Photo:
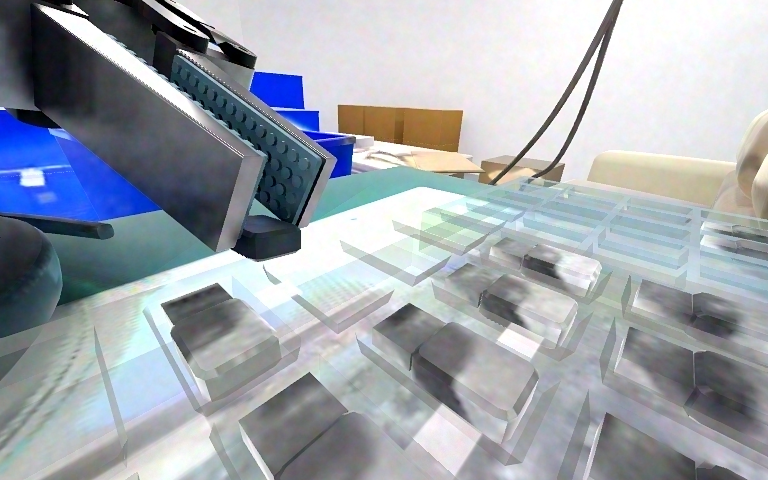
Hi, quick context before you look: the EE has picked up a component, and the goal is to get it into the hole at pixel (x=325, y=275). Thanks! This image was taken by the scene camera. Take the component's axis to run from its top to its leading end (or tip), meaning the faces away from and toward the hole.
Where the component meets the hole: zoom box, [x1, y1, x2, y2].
[110, 0, 550, 440]
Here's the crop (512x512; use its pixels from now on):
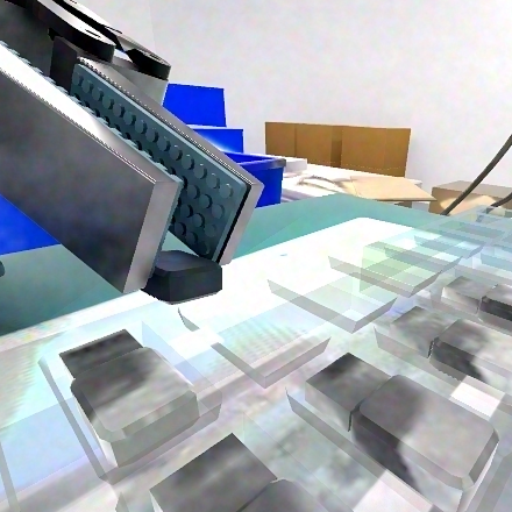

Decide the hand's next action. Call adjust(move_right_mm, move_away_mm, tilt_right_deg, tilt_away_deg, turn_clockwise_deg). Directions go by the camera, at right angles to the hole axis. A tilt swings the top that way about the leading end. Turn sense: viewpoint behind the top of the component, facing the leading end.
adjust(18.4, -13.3, -5, -7, 5)

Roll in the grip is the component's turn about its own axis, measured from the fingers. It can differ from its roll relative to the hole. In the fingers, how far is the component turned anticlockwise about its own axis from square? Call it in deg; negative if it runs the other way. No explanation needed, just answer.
-11

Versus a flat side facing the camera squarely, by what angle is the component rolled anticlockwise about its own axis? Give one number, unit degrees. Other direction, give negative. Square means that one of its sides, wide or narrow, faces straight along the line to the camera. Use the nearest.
29
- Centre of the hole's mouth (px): (250, 320)
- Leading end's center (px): (163, 284)
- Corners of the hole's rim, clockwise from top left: (173, 308), (241, 284), (334, 334), (264, 376)
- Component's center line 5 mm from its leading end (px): (162, 264)
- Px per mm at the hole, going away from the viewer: 2.3
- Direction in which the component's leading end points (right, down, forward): [-0.08, 0.96, 0.28]
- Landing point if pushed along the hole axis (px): (166, 304)
